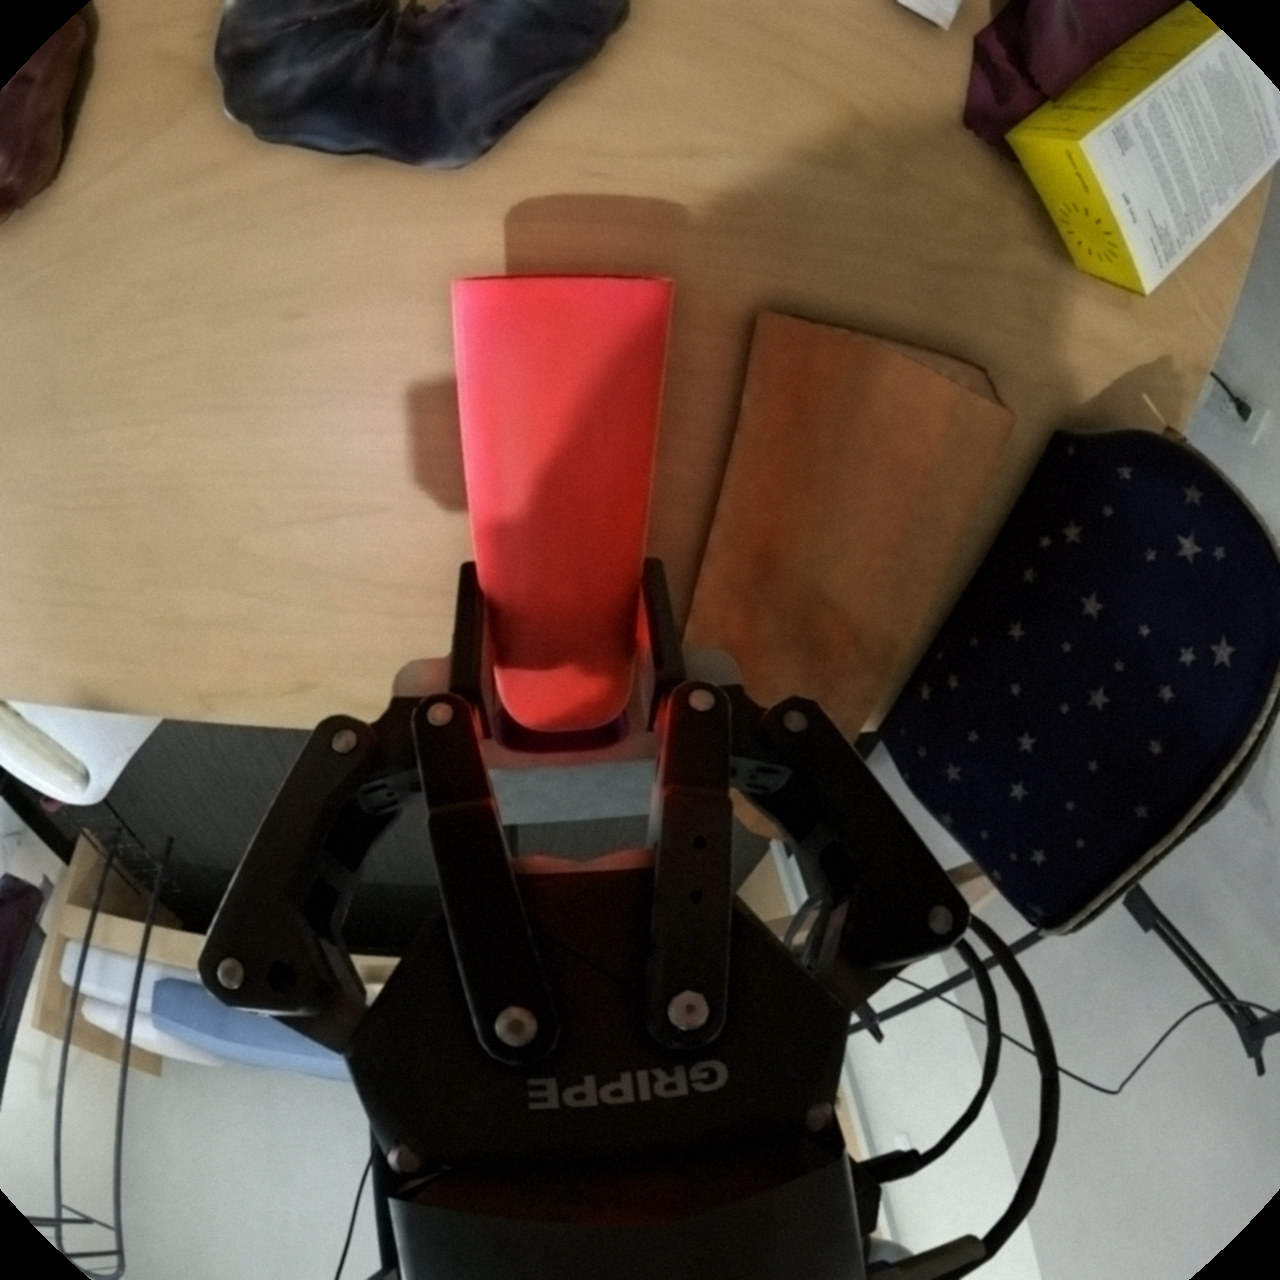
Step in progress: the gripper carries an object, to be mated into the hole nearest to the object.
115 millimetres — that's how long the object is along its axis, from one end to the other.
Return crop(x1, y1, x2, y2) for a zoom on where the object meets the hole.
crop(160, 180, 870, 890)
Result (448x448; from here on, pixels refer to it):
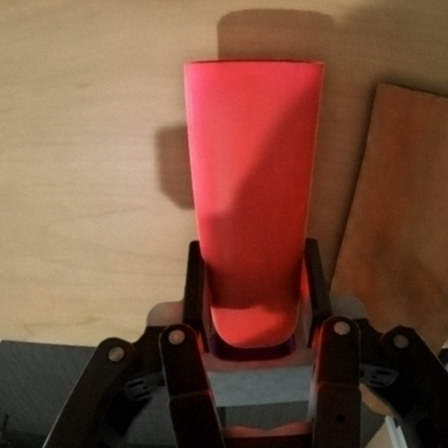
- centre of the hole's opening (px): [253, 343]
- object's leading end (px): [257, 339]
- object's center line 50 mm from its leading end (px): [254, 244]
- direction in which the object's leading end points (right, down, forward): [-0.06, 0.79, 0.61]
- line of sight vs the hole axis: 39°
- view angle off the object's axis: 44°
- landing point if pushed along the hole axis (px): [257, 343]
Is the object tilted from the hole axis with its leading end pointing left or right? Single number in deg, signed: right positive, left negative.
2
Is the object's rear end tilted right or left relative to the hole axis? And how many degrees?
left, 2°
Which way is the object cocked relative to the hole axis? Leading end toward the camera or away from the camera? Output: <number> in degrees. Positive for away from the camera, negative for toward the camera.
-4
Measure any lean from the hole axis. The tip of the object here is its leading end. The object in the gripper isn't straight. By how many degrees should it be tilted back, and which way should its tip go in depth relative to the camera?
4°, tip away from the camera
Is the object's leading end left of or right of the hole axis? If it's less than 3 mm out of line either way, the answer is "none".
none
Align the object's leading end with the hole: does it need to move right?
no
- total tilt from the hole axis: 5°
